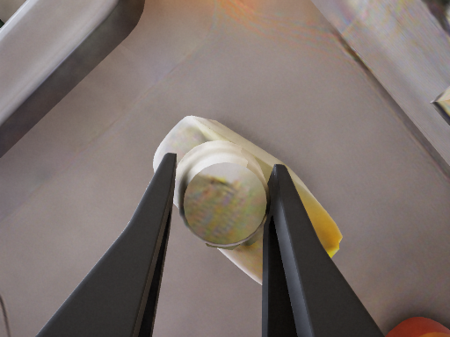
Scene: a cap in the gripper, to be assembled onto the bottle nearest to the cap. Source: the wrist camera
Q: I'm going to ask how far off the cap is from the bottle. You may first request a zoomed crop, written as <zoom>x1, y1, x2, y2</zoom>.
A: <zoom>100, 70, 360, 330</zoom>
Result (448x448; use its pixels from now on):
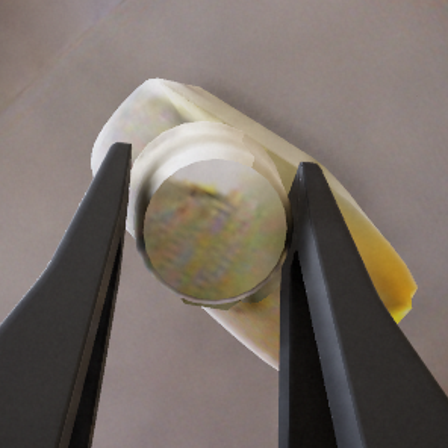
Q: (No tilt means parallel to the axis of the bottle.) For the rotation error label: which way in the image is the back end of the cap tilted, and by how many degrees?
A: Right, 10°
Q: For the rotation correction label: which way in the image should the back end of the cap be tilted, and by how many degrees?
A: Left, 10°
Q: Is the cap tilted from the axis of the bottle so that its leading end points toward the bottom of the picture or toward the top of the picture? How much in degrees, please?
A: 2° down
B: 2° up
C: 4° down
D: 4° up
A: D
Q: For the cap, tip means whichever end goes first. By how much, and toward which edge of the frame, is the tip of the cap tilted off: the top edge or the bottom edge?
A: 4° toward the top edge
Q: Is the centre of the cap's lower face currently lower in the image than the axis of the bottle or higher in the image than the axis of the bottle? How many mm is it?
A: higher, 15 mm
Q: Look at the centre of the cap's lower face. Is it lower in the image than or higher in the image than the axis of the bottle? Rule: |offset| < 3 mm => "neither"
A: higher
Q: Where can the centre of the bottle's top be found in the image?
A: (213, 256)
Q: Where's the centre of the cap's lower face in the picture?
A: (203, 198)
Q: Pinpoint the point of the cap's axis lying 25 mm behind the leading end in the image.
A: (214, 228)
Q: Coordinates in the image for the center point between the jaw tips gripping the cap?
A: (212, 170)
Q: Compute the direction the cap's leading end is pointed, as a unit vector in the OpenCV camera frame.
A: [-0.09, -0.15, 0.98]
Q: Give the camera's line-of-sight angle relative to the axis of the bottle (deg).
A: 12°
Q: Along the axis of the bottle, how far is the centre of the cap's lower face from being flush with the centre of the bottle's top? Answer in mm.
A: Hard to tell from nearly end-on: about 13 to 31 mm. A look from the side would settle it.
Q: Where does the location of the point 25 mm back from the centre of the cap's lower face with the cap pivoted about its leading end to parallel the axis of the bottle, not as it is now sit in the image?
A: (187, 217)
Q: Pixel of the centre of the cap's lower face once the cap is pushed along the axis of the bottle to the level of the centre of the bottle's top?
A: (212, 188)
